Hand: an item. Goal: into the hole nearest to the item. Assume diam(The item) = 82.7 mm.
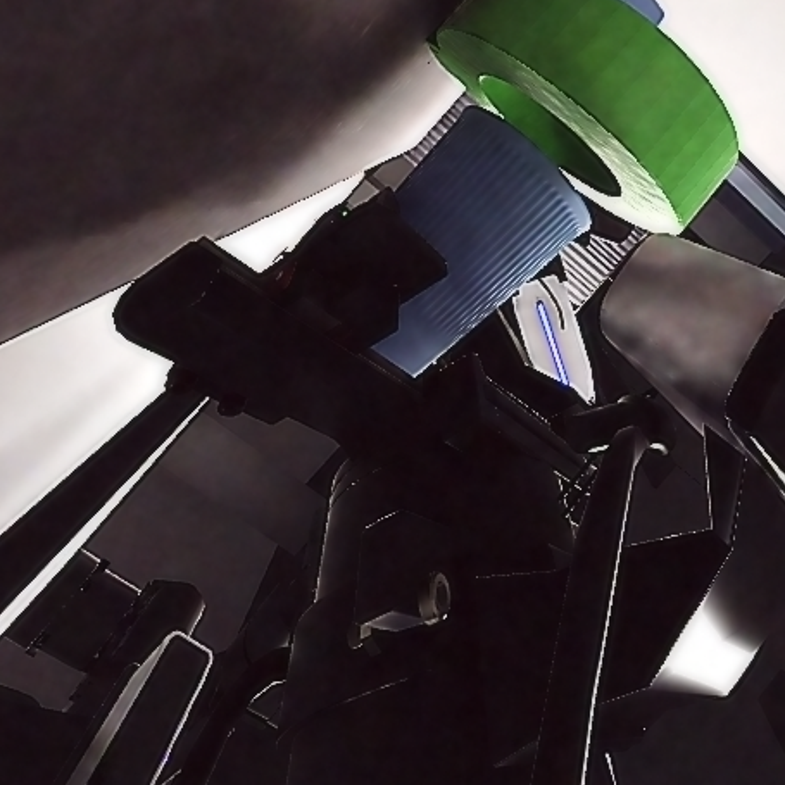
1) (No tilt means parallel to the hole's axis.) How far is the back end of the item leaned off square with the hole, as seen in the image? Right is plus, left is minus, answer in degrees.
-4°
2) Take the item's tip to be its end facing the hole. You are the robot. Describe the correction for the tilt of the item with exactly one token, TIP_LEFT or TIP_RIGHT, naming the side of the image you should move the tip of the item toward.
TIP_LEFT
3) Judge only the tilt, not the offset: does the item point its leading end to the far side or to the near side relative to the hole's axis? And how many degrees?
far side, 9 deg
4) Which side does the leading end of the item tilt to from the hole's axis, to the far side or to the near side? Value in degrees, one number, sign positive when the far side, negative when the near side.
9
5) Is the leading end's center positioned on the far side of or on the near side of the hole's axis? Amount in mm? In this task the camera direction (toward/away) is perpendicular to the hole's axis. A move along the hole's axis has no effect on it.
Can't tell exactly from this view: somewhere between 14 mm to the near side and 4 mm to the far side. A closer look or another angle would help.
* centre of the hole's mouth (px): (546, 138)
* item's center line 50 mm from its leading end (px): (450, 243)
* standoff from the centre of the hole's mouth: 19 mm
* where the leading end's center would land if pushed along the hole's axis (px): (548, 140)
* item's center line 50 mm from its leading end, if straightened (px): (456, 247)
